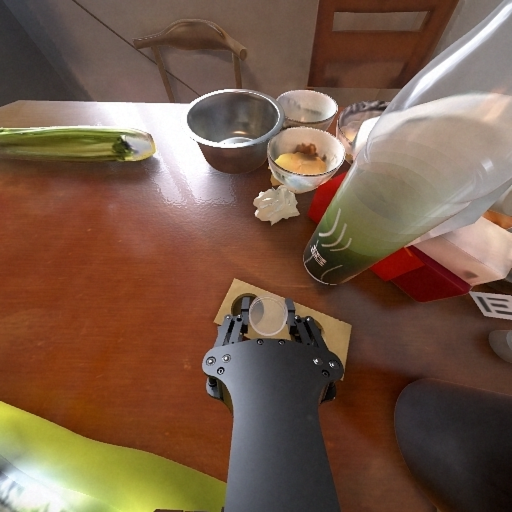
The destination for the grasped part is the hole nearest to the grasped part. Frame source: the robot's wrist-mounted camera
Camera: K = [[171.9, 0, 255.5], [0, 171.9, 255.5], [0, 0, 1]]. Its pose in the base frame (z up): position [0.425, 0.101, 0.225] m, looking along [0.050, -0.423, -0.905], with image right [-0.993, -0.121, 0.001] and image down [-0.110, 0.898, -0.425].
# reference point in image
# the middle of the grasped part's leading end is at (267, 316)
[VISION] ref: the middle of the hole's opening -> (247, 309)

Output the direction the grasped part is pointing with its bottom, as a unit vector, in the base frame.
[0.00, 0.09, -1.00]

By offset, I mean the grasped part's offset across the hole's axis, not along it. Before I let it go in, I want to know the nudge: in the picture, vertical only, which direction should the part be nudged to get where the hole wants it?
Up

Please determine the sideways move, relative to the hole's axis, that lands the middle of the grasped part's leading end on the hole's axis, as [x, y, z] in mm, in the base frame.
[22.1, -7.1, 0.0]

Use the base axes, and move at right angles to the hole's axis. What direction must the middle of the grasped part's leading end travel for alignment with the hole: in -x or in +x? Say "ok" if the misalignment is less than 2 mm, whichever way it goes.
+x

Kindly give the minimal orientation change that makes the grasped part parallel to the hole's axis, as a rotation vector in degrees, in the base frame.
[-5, 0, 0]

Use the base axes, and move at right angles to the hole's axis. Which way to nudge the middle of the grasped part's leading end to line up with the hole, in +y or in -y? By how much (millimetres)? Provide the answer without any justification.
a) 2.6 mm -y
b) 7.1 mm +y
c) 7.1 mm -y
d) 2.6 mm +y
c

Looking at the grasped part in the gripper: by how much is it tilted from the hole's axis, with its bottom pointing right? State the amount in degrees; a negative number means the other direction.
0

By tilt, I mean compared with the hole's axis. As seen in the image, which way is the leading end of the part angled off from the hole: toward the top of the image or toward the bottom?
bottom

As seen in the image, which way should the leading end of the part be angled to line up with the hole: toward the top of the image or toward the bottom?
top
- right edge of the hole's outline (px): (264, 309)
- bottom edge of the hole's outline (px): (247, 327)
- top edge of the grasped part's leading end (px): (266, 299)
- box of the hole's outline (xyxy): [230, 293, 264, 327]
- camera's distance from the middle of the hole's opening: 20.6 cm
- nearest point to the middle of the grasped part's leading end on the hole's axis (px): (246, 306)
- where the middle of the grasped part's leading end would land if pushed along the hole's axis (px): (266, 318)
